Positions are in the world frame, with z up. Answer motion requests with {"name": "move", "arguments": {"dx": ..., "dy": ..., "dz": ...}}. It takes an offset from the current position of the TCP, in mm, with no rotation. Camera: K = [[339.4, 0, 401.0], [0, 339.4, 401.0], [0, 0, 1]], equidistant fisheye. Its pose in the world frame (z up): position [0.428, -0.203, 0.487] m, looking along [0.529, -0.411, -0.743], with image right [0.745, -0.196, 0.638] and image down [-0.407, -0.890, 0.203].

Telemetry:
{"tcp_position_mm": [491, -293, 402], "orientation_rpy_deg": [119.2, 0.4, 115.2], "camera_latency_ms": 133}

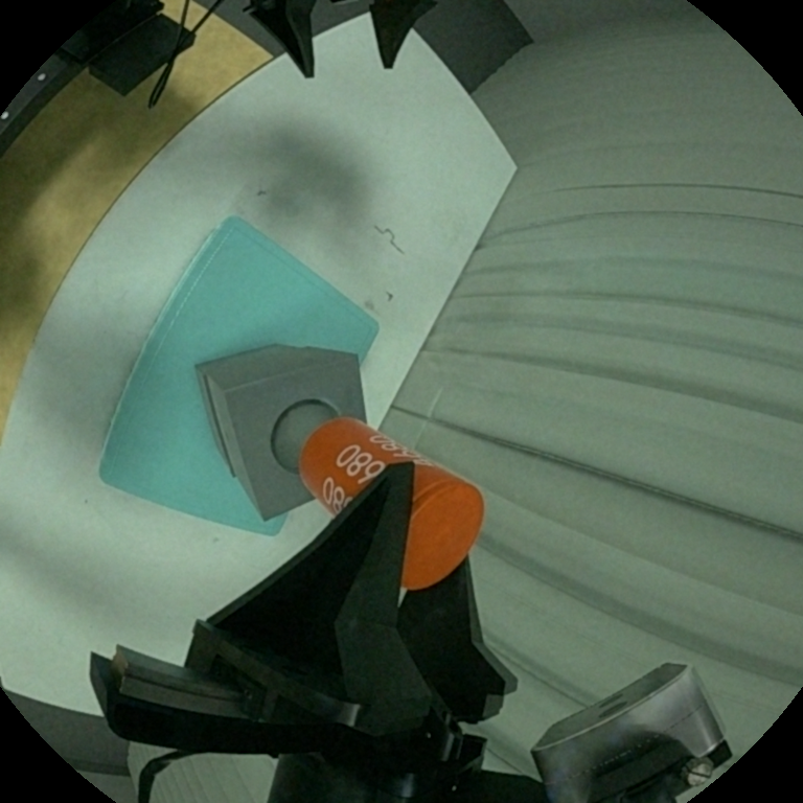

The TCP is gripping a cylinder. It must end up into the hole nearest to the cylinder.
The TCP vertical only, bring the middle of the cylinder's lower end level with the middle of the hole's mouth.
{"name": "move", "arguments": {"dx": 0, "dy": 0, "dz": -43}}
